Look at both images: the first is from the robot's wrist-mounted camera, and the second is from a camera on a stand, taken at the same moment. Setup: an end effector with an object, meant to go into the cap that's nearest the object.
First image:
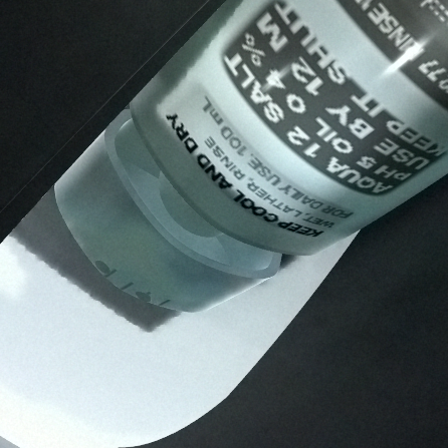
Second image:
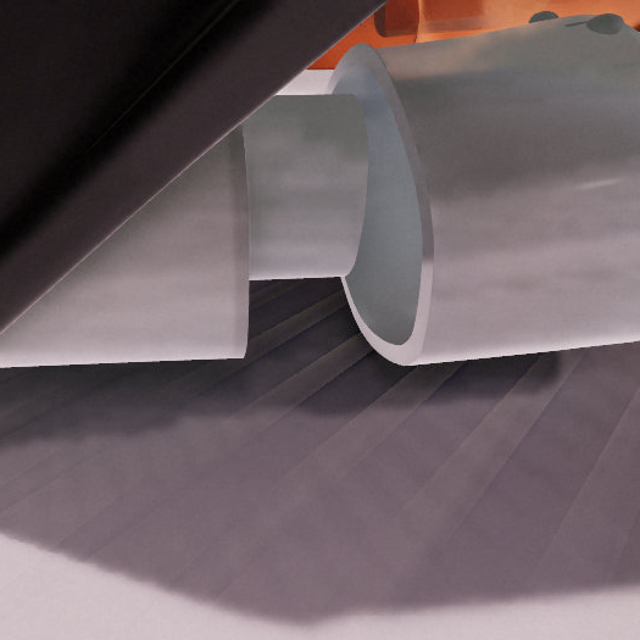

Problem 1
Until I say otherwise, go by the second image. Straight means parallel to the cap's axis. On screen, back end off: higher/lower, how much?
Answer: Higher, 4.9°
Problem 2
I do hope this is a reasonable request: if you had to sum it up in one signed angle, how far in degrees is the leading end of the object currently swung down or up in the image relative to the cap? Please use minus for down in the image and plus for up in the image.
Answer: -4.9°
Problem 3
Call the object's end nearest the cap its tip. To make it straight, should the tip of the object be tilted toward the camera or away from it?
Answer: The tip should be tilted 3.8° toward the camera.
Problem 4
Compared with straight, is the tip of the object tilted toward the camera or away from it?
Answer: The tip is tilted 3.8° away from the camera.
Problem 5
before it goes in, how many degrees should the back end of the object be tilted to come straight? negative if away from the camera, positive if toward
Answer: -3.8°
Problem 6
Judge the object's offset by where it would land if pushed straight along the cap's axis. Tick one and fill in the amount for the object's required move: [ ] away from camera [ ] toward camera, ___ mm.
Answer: Away from camera, 2 mm
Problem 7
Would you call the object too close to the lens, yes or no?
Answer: Yes
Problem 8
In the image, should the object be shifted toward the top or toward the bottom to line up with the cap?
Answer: Toward the bottom
